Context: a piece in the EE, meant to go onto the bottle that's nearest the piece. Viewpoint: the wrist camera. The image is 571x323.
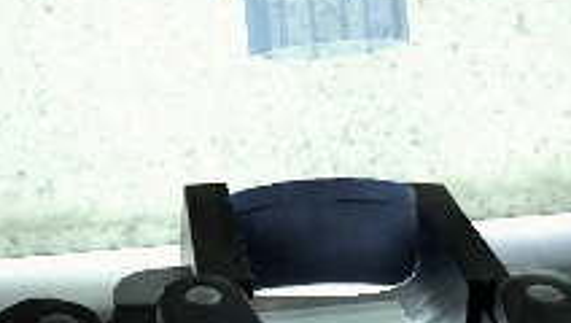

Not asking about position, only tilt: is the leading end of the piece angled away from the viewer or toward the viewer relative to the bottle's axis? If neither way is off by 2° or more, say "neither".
Away

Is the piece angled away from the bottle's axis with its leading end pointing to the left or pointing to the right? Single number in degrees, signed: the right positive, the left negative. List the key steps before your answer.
Leading end at (315, 197)
10 mm back along its center line: (320, 257)
If it were straight, that would be at (320, 257)
The difference has a component of 0.1 px to the left
At about 6.14 px/mm, that's 0.1 / 6.14 = 0.0 mm
Its rear end leans asin(0.0 / 10) = 0° that way
Answer: 0
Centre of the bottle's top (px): (330, 51)
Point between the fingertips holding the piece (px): (309, 235)
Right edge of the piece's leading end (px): (415, 191)
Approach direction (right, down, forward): [-0.07, -0.99, 0.09]
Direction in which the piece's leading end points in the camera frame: [-0.03, -0.96, 0.29]
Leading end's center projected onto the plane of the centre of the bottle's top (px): (304, 55)
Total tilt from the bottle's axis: 12°
